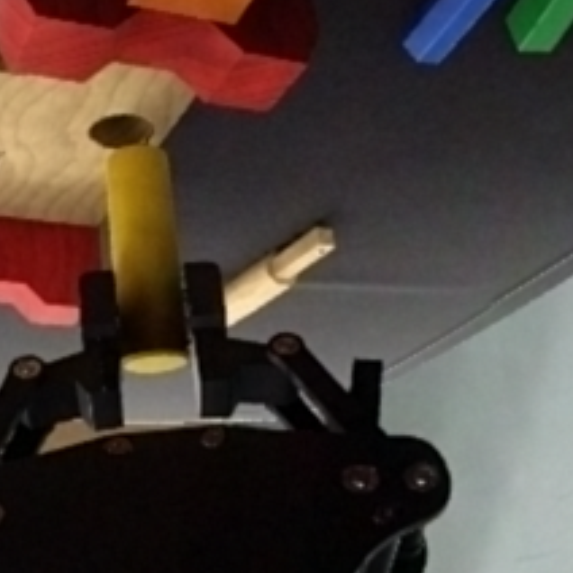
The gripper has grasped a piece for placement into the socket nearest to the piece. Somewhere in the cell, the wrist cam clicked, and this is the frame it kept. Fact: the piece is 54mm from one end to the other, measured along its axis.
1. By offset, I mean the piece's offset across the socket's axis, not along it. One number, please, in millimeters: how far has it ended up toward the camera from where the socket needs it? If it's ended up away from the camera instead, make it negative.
-3.1 mm
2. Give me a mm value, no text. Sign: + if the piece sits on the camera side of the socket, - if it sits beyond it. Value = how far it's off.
-3.1
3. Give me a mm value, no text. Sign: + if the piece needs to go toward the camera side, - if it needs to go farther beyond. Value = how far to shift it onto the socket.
3.1
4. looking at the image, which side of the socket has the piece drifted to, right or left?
right
